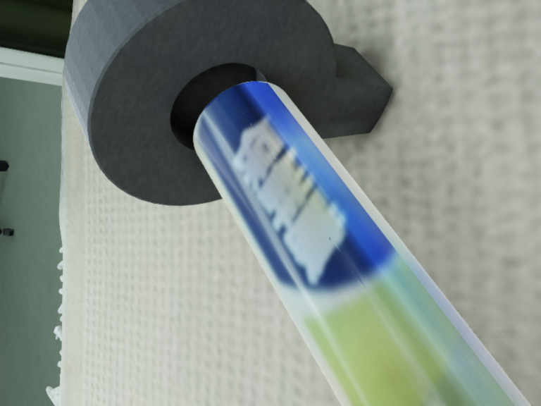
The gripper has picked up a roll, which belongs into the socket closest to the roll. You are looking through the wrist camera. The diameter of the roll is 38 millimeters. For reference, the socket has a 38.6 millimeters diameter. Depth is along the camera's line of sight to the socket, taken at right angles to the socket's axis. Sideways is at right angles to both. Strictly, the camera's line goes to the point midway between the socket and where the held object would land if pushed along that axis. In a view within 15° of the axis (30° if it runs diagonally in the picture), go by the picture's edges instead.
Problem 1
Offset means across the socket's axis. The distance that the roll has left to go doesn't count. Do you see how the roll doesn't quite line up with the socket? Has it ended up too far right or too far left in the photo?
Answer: It's ended up too far right.
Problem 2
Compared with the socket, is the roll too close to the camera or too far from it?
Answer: Too far
